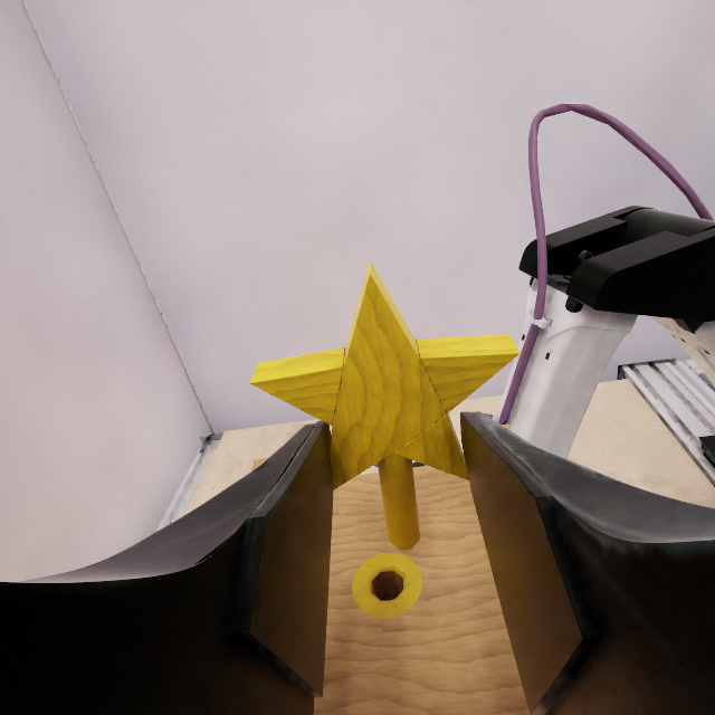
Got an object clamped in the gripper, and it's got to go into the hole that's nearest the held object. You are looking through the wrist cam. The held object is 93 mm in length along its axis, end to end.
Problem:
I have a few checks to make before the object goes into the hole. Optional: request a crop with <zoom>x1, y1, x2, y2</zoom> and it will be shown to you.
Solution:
<zoom>320, 460, 520, 660</zoom>
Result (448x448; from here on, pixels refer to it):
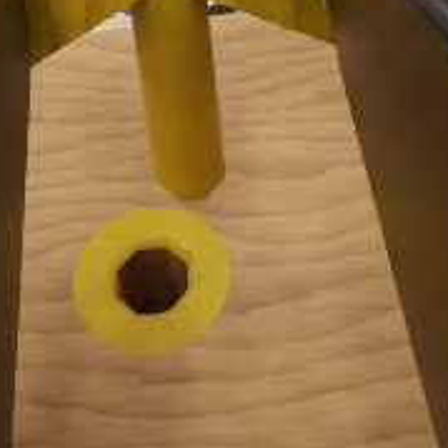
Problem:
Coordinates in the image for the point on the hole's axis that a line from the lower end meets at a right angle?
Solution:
(132, 208)
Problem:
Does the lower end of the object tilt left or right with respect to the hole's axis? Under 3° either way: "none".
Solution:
Left
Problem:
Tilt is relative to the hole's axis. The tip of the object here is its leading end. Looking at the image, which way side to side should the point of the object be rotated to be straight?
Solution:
Right
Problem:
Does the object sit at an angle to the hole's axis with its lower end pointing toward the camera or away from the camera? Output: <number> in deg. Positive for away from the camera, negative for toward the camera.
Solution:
-1
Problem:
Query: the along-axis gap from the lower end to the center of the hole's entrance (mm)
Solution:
15
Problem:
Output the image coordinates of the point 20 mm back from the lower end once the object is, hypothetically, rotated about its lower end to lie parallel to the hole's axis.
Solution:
(168, 81)
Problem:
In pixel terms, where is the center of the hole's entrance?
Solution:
(150, 275)
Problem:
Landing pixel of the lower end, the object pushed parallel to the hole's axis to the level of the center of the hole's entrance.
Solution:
(206, 247)
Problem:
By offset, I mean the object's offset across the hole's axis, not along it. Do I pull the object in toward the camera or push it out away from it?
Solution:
Pull it in toward the camera, 2 mm.
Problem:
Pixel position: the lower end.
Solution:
(191, 180)
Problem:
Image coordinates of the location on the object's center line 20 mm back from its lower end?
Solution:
(178, 78)
